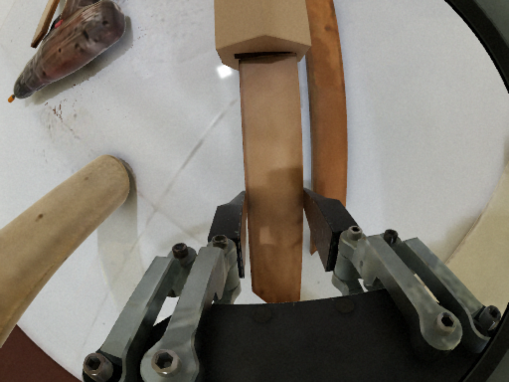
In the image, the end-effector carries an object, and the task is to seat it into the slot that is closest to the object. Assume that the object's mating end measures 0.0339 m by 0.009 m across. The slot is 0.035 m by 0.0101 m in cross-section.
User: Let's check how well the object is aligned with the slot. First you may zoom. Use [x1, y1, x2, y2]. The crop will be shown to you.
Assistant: [110, 10, 340, 240]
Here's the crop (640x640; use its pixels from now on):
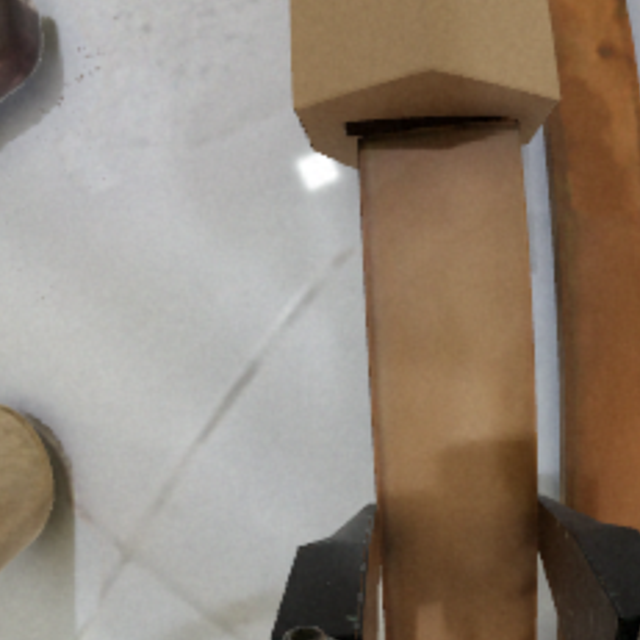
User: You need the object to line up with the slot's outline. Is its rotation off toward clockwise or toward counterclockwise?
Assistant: It's off toward counterclockwise.
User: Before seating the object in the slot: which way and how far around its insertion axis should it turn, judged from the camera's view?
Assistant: clockwise 9°
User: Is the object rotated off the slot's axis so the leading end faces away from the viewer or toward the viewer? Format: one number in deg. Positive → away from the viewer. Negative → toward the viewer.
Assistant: 3
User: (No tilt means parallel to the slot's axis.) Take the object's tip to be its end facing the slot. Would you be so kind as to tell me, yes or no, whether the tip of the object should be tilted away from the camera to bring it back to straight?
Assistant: No
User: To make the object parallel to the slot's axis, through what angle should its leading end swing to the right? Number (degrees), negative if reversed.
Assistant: 0
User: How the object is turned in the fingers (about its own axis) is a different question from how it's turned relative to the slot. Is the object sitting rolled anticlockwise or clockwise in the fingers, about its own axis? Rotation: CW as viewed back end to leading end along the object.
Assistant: anticlockwise
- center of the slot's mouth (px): (425, 124)
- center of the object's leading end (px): (439, 130)
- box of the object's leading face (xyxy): [356, 118, 518, 145]
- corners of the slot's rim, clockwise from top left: (341, 122), (510, 115), (502, 130), (345, 137)
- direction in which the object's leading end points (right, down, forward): [-0.05, -0.98, -0.21]
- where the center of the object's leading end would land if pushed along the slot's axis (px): (438, 123)
